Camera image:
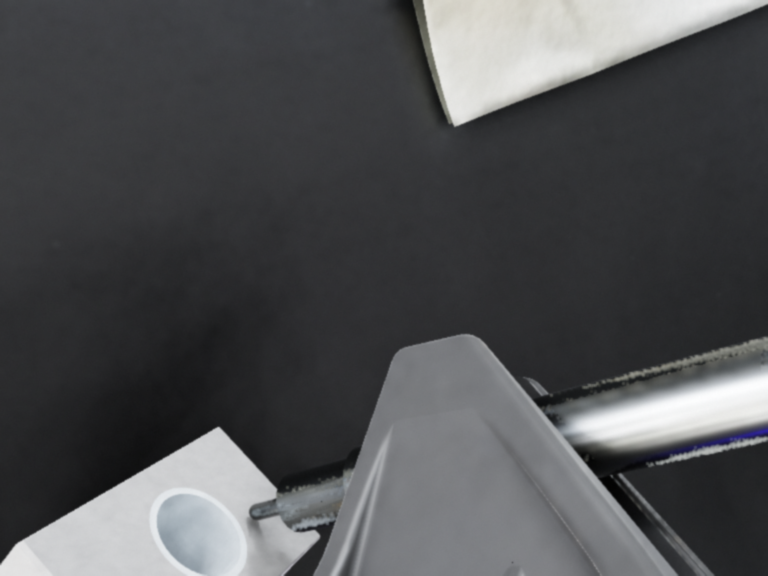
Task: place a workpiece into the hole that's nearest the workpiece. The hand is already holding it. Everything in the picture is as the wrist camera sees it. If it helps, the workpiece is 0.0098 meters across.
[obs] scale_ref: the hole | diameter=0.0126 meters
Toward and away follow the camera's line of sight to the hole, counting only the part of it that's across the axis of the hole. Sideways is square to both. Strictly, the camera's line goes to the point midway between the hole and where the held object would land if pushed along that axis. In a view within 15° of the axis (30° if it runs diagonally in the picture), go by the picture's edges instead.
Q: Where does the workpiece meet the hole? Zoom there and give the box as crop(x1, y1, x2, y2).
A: crop(150, 286, 440, 576)
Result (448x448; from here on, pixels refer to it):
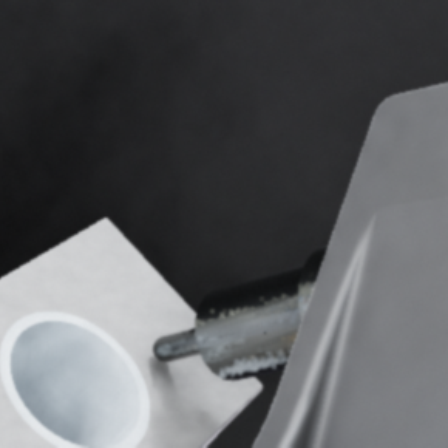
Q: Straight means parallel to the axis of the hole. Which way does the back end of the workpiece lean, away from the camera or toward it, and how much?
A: Toward the camera, 15 degrees.
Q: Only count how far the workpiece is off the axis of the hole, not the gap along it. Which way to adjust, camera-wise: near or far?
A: Near.
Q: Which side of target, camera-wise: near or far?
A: Far.
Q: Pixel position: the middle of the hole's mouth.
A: (76, 382)
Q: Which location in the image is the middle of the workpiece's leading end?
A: (156, 350)
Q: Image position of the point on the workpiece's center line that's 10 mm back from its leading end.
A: (234, 332)
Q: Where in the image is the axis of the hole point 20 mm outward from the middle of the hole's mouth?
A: (210, 233)
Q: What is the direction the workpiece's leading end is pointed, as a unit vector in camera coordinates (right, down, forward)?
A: [-0.76, 0.31, 0.58]
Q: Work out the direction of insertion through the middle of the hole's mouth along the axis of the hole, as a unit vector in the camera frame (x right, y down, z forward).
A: [-0.61, 0.69, 0.39]
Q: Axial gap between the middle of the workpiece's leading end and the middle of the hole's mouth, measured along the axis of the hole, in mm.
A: 0.8 mm
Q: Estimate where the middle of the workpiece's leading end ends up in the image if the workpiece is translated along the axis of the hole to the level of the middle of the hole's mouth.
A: (151, 356)
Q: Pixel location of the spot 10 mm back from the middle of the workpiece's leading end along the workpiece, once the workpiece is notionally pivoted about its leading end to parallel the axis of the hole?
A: (219, 282)
